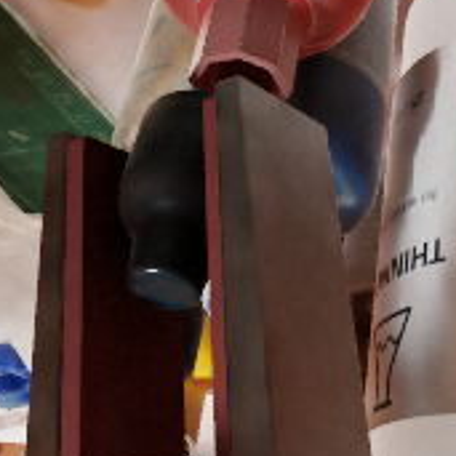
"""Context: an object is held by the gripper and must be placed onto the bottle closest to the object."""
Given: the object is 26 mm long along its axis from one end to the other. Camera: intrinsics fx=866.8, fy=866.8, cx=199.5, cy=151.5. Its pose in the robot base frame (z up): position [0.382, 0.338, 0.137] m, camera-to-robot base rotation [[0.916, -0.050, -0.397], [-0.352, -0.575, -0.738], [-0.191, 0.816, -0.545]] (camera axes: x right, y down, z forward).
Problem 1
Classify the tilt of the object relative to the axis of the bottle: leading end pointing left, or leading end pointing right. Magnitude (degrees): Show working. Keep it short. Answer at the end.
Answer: Leading end at (207, 134)
20 mm back along its center line: (176, 250)
If it were straight, that would be at (178, 257)
The difference has a component of 3.5 px left
At about 7.71 px/mm, that's 3.5 / 7.71 = 0.5 mm
Its tail end leans asin(0.5 / 20) = 1° that way, so its leading end points right
Answer: right, 1°
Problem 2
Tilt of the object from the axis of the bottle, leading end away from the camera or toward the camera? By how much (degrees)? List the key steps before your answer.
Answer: Leading end at (207, 134)
20 mm back along its center line: (176, 250)
If it were straight, that would be at (178, 257)
The difference has a component of 5.9 px toward the camera
At about 3.42 px/mm, that's 5.9 / 3.42 = 1.7 mm
Its tail end leans asin(1.7 / 20) = 5° that way, so its leading end points away from the camera
Answer: away, 5°
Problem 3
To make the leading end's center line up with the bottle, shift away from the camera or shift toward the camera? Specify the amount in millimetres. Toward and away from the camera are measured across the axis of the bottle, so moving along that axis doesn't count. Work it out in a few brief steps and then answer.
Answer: Leading end at (207, 134), bottle at (239, 85)
Gap along the axis ≈ 5.5 mm
Pushed straight on, it lands at (214, 103)
Its miss has a component of 23.0 px away from the camera
Scale that way ≈ 4.2 px/mm
Offset = 23.0 / 4.2 = 5.5 mm
Answer: toward, 5.5 mm
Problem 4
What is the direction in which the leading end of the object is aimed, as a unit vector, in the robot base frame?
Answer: [-0.02, -0.09, -1.00]
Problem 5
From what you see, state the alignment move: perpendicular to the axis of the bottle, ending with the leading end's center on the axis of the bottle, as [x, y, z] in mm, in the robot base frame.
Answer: [5.1, 3.5, 0.0]
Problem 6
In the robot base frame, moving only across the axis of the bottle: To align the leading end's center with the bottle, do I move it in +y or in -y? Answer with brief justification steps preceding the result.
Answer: Move right ≈ 2.9 mm, along [0.89, -0.46, 0.00]
Move away from the camera ≈ -5.5 mm, along [-0.46, -0.89, 0.00]
y: 2.9 × -0.46 + -5.5 × -0.89 = 3.6 mm
Answer: +y
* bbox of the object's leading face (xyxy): [142, 87, 273, 176]
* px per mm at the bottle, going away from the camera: 4.4
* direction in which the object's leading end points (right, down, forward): [0.20, -0.76, 0.61]
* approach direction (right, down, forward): [0.19, -0.82, 0.54]
